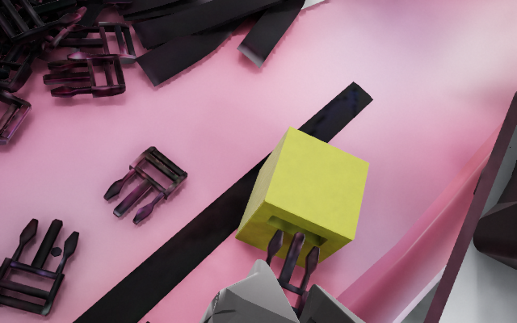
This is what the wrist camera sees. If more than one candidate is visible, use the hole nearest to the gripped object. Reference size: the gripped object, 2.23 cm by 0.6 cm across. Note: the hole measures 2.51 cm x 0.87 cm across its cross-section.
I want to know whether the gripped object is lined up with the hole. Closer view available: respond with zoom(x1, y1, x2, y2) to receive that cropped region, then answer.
zoom(210, 170, 350, 310)
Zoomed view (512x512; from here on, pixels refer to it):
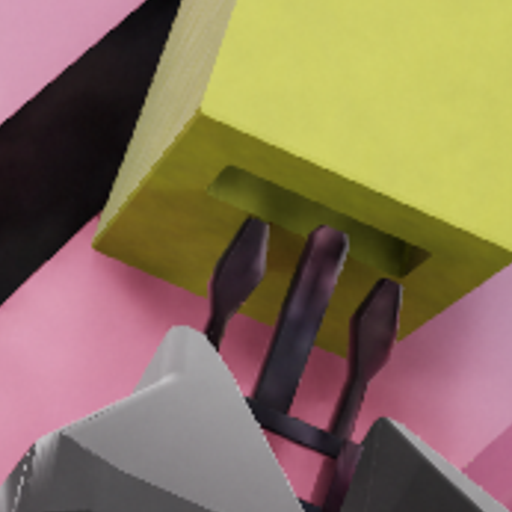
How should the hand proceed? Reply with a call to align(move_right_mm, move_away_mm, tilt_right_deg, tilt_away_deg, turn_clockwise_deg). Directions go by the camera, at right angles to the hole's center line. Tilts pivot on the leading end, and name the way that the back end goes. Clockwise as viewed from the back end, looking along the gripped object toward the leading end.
align(-1.8, 1.5, 5, -16, -1)
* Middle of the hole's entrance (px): [317, 222]
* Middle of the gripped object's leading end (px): [332, 230]
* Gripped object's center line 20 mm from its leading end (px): [267, 404]
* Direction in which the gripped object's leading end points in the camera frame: [0.37, -0.88, 0.30]
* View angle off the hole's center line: 63 degrees
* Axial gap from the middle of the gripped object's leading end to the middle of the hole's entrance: 1.2 mm
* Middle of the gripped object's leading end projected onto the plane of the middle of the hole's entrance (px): [335, 221]
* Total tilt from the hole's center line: 16 degrees
